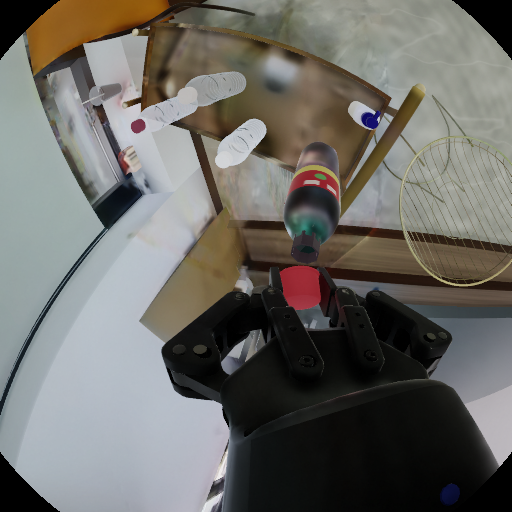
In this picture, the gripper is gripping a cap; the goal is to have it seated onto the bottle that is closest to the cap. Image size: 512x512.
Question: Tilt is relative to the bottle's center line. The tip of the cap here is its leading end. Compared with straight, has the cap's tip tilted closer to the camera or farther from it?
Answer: Closer to the camera.
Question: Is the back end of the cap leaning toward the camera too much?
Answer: No
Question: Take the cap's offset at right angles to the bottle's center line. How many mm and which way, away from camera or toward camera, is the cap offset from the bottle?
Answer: 10 mm toward the camera.
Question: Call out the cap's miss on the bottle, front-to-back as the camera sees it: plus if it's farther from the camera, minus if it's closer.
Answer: -10 mm
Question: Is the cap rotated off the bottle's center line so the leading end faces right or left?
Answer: left
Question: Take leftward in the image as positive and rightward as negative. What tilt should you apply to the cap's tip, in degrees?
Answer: -13.7°
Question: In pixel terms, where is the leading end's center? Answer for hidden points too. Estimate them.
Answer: (298, 277)
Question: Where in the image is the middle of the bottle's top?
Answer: (304, 254)
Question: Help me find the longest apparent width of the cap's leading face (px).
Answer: 44 px
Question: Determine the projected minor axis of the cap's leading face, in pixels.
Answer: 21 px
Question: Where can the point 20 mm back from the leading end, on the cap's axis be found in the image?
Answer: (299, 301)
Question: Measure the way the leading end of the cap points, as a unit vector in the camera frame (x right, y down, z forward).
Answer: [0.03, -0.82, 0.57]
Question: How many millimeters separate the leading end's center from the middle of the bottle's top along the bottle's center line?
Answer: 34 mm
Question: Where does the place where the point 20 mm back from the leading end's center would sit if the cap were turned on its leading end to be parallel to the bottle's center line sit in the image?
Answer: (293, 299)
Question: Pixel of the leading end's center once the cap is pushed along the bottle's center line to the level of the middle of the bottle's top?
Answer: (304, 245)
